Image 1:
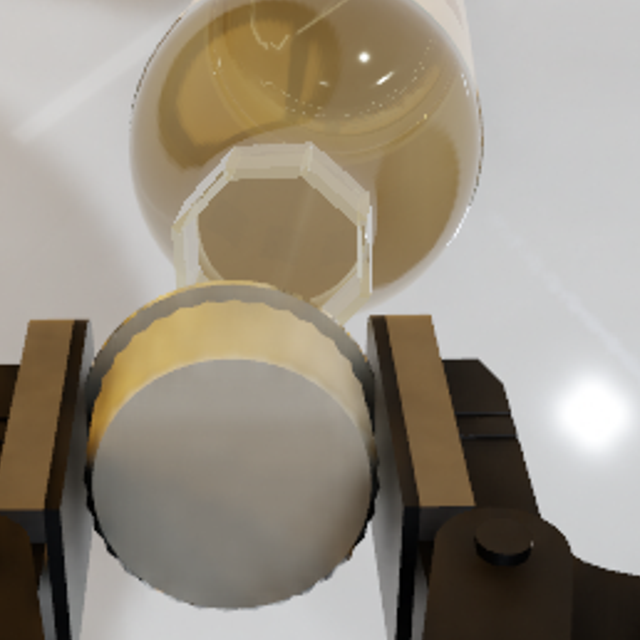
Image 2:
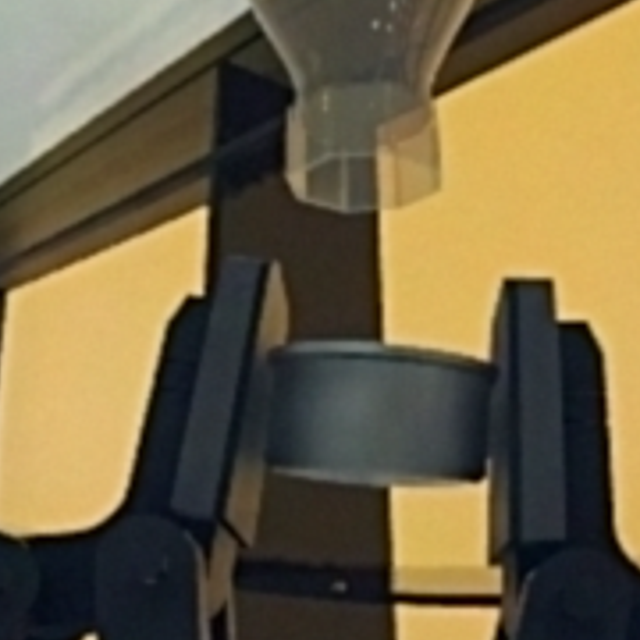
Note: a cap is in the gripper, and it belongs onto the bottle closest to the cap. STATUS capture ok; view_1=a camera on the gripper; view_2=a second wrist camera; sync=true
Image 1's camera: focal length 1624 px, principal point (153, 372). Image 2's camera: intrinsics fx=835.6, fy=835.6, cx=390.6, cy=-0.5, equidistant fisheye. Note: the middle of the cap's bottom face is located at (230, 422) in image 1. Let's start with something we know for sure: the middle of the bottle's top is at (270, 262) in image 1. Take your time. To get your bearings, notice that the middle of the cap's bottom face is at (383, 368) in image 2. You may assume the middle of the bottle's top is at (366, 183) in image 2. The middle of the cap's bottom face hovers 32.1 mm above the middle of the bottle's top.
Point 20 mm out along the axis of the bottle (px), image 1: (255, 315)
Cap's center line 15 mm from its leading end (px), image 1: (231, 482)
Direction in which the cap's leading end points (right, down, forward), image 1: [0.04, -0.38, 0.92]
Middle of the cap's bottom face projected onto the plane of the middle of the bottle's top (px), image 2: (375, 163)
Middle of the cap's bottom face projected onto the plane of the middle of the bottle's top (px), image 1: (257, 323)
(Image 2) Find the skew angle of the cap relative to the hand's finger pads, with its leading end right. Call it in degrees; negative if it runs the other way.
0
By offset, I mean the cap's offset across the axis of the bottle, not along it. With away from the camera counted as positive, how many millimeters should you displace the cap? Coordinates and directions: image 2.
8.2 mm
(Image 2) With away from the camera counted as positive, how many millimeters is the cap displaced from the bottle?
-8.2 mm
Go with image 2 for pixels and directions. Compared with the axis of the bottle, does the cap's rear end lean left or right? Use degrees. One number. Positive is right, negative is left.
-7
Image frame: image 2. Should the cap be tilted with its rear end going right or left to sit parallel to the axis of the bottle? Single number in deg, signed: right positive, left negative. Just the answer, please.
7
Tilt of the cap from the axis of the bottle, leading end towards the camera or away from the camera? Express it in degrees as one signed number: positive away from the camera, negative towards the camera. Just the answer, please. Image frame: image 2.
1
